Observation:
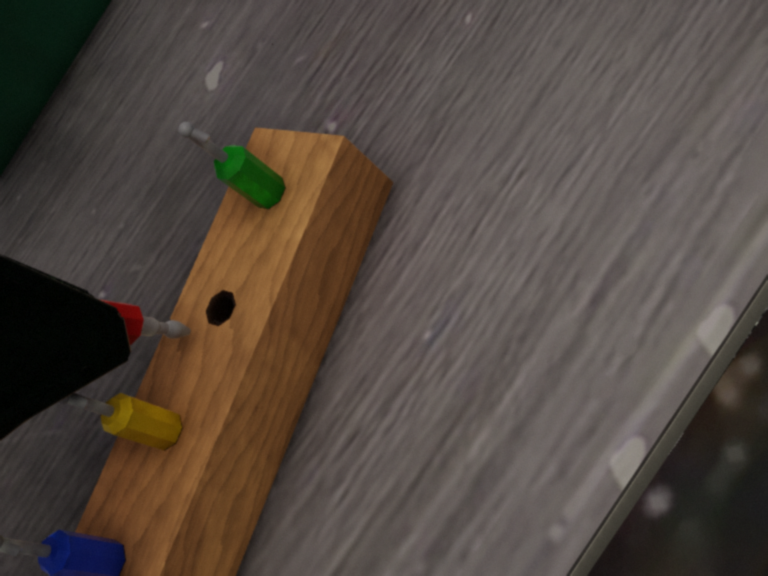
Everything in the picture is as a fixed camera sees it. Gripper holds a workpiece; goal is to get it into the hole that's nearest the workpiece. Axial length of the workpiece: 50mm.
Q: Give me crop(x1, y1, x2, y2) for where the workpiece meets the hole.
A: crop(90, 250, 270, 430)
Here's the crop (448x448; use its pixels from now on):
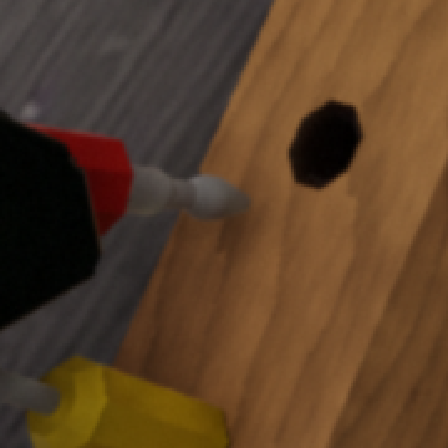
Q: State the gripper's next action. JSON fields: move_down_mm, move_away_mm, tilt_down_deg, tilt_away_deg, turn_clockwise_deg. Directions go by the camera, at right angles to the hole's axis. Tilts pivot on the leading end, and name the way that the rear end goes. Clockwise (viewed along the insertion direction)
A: {"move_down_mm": -8.6, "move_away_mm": -3.5, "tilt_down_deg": -14, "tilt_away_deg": 0, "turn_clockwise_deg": 0}
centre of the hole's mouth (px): (324, 144)
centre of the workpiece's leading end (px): (246, 202)
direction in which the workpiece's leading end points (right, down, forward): [0.60, 0.14, 0.79]
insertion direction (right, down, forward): [0.51, 0.37, 0.78]
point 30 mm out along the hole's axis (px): (100, 24)
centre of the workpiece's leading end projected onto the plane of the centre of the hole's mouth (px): (262, 210)
